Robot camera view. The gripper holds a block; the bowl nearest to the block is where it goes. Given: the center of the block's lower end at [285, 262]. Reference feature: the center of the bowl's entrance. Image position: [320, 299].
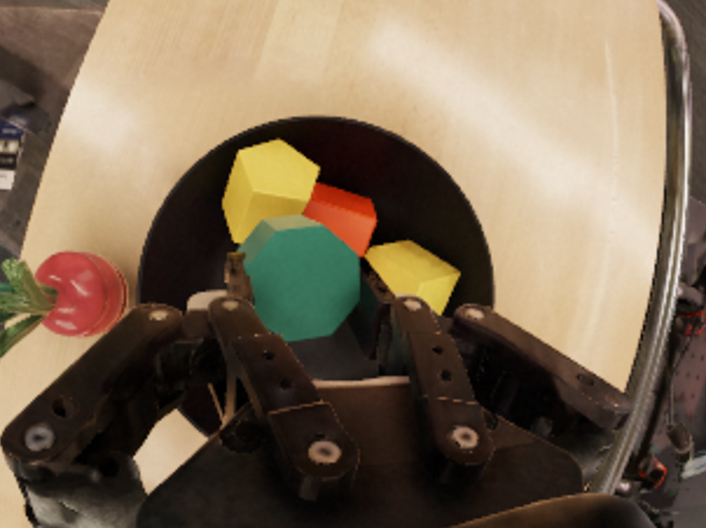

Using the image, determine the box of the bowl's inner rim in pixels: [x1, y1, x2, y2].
[140, 119, 491, 470]

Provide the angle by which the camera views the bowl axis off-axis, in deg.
6

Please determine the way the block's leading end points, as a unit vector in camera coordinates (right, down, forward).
[-0.11, -0.18, 0.98]

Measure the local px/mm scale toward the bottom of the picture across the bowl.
2.2

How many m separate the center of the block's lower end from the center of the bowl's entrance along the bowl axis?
Unclear from nearly end-on: about 0.003 to 0.024 m. A look from the side would settle it.

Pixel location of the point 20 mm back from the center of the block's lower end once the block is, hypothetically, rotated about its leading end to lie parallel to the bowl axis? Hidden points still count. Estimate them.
[284, 262]

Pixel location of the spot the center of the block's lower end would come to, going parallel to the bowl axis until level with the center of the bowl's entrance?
[285, 263]

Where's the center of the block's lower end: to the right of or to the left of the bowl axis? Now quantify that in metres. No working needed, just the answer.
0.016 m left

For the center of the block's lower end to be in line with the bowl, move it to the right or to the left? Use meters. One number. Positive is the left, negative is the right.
-0.016

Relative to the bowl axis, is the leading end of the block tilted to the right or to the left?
left

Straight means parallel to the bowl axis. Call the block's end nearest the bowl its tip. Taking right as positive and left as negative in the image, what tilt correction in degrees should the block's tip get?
11°

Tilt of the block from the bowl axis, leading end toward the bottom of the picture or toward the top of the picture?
up

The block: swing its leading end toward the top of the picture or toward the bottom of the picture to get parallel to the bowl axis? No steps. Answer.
down

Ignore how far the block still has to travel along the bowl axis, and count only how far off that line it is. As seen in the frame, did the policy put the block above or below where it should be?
Above

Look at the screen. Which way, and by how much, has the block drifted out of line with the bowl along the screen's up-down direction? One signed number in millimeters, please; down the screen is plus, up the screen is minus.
-16 mm
